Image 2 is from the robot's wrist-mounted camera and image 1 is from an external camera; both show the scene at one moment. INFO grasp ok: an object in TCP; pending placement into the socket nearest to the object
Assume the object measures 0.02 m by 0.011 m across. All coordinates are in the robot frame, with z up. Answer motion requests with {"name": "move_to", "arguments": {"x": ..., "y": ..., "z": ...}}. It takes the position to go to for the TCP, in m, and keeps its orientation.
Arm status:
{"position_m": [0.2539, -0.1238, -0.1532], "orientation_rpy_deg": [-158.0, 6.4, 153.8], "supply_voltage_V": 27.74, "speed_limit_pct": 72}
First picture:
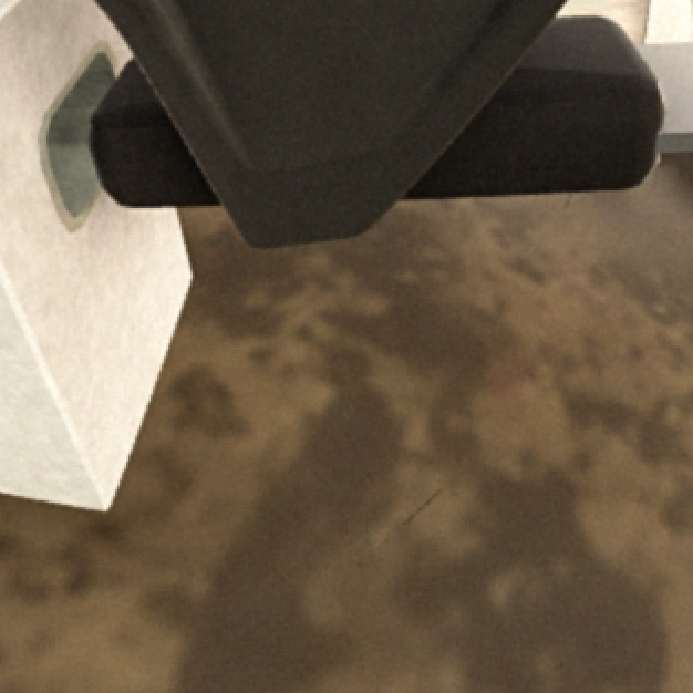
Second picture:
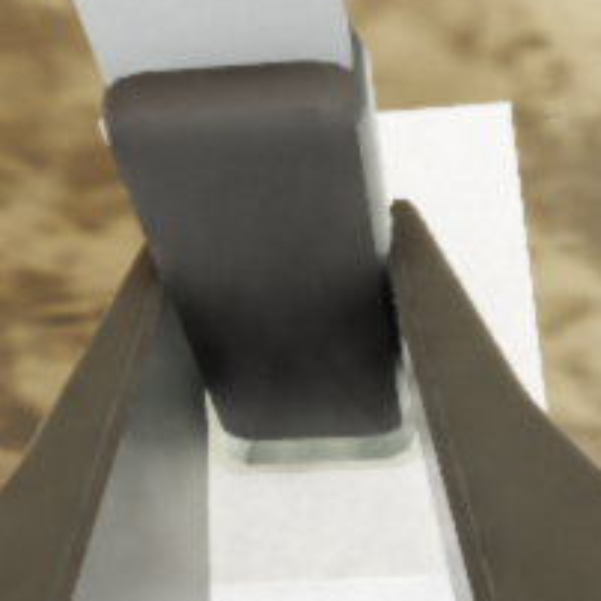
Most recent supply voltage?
27.74 V
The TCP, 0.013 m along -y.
{"name": "move_to", "arguments": {"x": 0.2539, "y": -0.1368, "z": -0.1532}}
